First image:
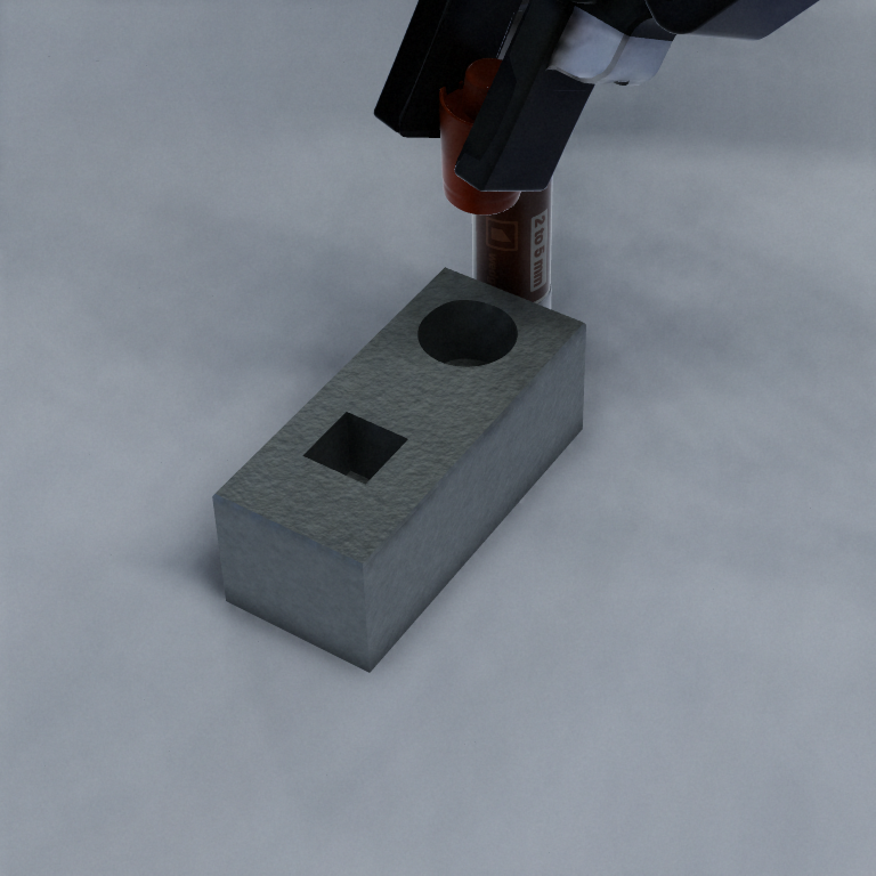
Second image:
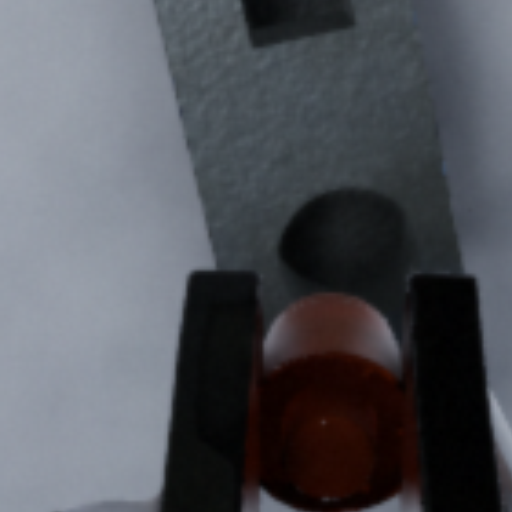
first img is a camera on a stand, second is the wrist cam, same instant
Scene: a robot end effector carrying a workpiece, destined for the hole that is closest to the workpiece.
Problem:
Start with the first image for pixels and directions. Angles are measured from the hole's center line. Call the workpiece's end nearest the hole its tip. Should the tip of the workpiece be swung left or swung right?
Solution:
It should be swung right.
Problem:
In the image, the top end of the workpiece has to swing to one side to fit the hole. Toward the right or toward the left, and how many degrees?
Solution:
Toward the left, 4°
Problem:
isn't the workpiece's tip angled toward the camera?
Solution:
no
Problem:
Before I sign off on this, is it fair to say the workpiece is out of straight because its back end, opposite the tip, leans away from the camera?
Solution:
No
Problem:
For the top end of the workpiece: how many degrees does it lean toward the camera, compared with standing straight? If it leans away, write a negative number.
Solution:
+4°
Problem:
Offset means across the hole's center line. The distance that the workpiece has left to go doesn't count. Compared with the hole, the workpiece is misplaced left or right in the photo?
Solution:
Right
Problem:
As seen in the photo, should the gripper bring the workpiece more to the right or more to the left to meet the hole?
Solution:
It should bring it more to the left.
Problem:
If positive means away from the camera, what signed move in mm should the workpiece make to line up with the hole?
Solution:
+6.8 mm
